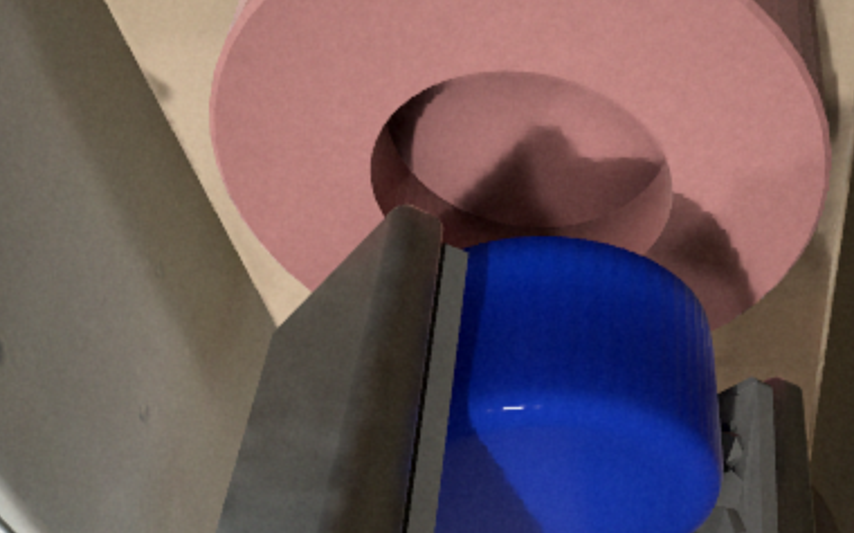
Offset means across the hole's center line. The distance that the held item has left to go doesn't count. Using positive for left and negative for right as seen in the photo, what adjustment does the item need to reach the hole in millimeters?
+3.9 mm

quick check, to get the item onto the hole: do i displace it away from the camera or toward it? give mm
away from the camera, 1.3 mm

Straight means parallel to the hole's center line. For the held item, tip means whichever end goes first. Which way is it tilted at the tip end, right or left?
left

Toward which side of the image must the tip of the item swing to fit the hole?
Right

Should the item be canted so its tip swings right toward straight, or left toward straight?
Right
